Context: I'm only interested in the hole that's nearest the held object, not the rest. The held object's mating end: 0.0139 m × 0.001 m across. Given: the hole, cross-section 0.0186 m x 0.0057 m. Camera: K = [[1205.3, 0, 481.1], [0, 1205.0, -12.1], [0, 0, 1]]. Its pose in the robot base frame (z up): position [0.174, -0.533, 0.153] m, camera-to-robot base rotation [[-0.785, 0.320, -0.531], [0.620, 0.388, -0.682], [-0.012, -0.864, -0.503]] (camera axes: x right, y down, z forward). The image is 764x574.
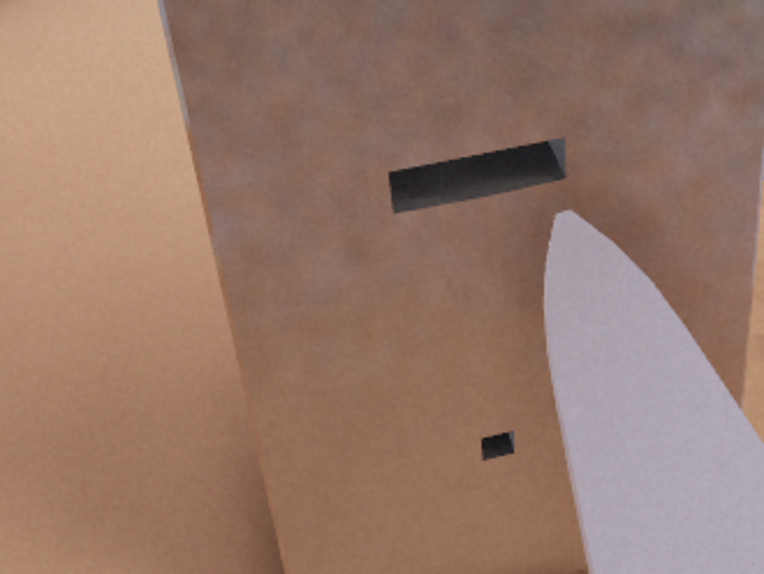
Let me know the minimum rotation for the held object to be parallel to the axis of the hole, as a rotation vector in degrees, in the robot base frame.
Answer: [3, -1, 0]
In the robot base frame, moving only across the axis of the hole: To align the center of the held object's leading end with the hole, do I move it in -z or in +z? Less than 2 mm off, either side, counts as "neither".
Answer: -z
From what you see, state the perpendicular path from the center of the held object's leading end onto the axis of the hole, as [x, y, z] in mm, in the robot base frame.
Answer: [4.3, -1.9, -5.3]
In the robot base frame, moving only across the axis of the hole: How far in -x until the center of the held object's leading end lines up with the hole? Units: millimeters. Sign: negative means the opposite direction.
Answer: -4.3
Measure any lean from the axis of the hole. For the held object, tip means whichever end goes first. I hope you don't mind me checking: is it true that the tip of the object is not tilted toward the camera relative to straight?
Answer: No
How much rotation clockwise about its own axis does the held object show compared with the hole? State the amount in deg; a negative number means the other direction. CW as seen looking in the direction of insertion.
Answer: 11.5
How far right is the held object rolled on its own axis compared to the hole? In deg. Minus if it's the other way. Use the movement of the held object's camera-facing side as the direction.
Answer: 11.5
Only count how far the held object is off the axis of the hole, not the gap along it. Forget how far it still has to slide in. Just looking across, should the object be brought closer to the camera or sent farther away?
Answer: farther away
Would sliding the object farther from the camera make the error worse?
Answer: No
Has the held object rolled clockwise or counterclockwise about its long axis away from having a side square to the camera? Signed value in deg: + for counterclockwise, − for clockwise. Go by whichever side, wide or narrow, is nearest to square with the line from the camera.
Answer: -27.8
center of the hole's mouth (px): [479, 176]
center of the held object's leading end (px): [563, 213]
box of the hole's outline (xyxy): [388, 137, 566, 215]
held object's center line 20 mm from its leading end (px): [637, 388]
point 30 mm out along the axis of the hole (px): [567, 401]
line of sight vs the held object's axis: 47.1°
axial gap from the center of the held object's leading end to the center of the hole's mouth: 13.6 mm
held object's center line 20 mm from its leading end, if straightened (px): [639, 378]
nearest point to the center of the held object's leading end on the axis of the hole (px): [514, 266]
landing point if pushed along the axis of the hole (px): [523, 127]
